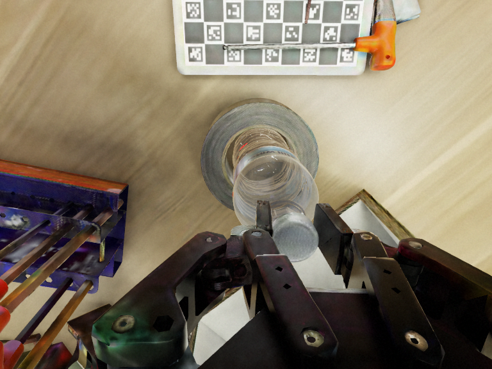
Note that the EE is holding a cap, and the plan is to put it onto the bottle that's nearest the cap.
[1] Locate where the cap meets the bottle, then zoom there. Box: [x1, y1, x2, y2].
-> [230, 190, 330, 290]
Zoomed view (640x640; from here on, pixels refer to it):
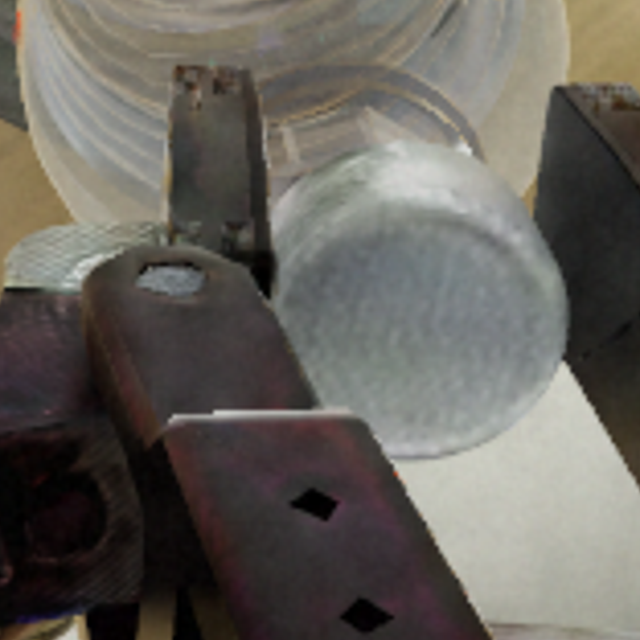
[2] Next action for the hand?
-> Move the cap 3.2 mm left. Then push it straight on.
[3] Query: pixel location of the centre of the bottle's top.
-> (350, 243)
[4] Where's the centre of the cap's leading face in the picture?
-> (396, 274)
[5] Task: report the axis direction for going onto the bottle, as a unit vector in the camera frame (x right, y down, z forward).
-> [-0.03, -0.35, 0.93]
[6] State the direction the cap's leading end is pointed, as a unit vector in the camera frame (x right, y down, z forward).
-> [-0.03, -0.38, 0.93]
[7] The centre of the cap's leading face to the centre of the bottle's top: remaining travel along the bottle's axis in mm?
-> 10.2 mm
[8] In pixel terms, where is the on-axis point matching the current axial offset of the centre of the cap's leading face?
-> (366, 300)
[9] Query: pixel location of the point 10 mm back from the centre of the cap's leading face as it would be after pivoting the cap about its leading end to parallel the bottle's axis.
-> (417, 335)
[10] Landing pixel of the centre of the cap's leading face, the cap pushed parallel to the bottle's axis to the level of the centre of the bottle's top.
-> (377, 218)
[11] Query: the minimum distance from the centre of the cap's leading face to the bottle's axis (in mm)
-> 3.6
